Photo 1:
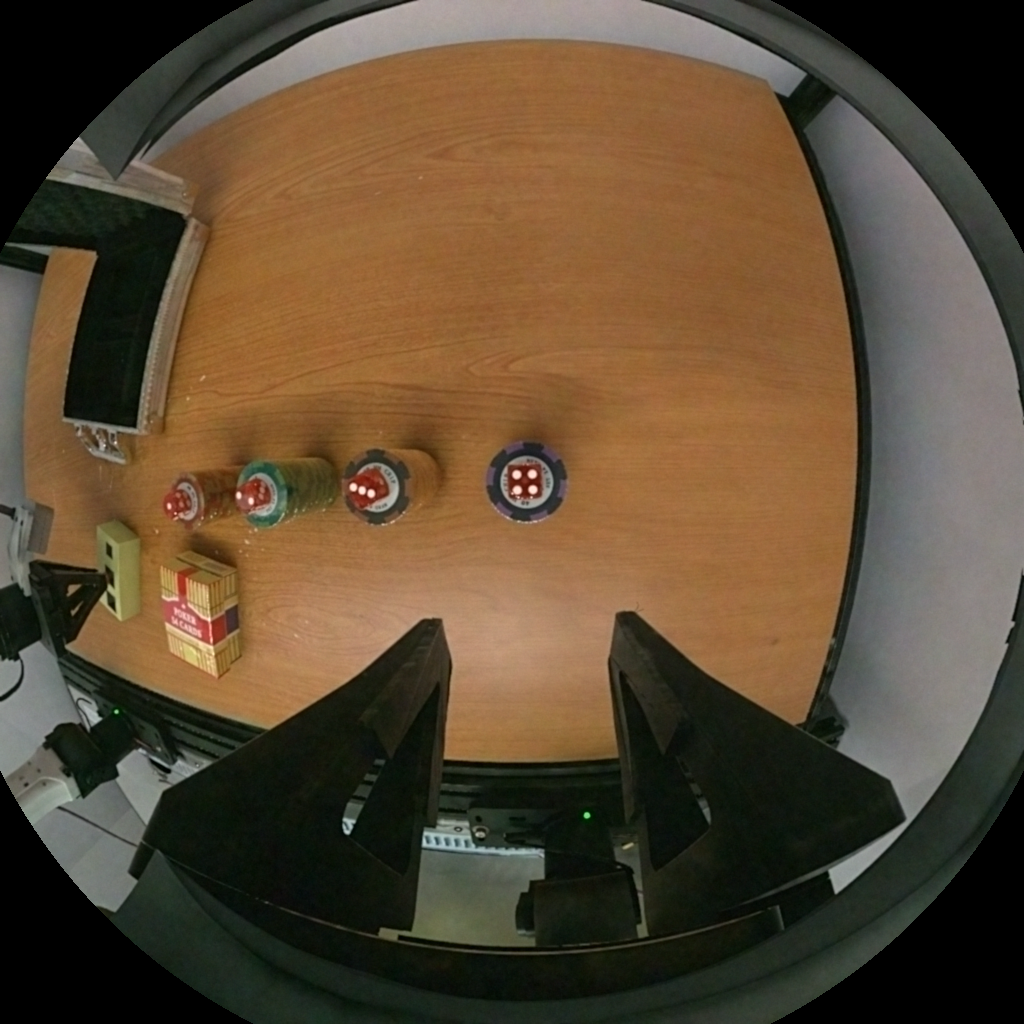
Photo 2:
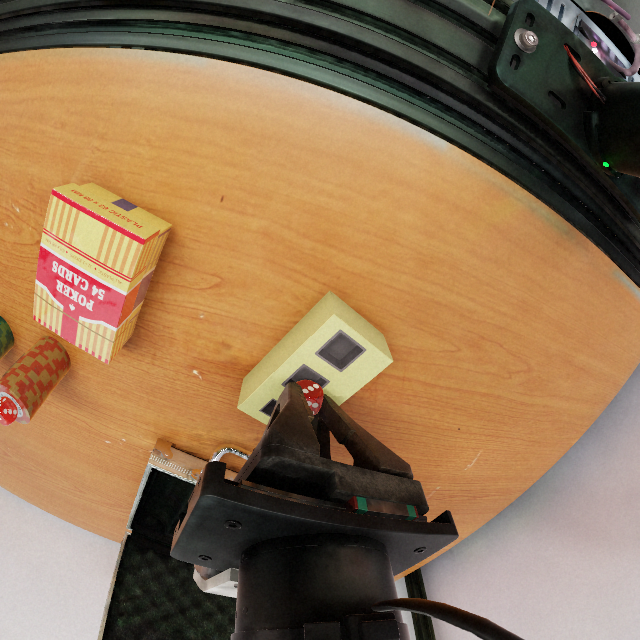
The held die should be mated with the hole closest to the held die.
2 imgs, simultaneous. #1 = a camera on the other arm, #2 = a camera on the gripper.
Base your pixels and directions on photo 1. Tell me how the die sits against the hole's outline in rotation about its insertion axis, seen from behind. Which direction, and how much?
Counterclockwise, 21 degrees
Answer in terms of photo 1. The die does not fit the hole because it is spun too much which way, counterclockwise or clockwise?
counterclockwise
